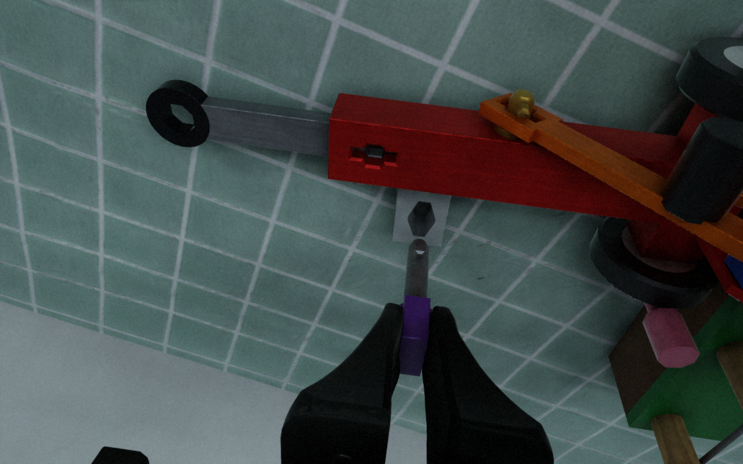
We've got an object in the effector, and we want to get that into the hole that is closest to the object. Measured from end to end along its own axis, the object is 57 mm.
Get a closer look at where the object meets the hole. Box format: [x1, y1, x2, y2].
[340, 160, 580, 400]
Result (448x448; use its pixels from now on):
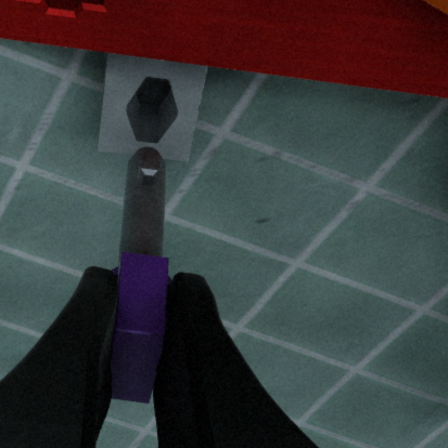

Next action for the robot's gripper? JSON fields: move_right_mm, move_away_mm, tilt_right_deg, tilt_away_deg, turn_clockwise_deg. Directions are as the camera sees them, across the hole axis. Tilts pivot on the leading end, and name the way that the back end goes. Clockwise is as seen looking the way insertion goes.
{"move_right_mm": 0.3, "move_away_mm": 2.1, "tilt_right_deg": 0, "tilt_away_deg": -3, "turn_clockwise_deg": 0}

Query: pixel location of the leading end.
(147, 151)

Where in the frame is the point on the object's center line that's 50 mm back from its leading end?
(134, 338)

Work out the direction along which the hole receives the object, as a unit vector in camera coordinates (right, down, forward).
[0.12, -0.66, 0.75]

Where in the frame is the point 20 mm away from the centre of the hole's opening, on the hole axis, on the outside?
(148, 167)

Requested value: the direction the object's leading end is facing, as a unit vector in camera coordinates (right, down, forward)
[0.12, -0.70, 0.71]

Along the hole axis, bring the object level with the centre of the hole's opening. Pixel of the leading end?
(150, 104)

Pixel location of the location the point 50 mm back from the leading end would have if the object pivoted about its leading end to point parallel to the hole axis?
(136, 329)

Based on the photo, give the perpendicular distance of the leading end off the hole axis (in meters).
0.0021 m

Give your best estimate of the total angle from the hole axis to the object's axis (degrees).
3°
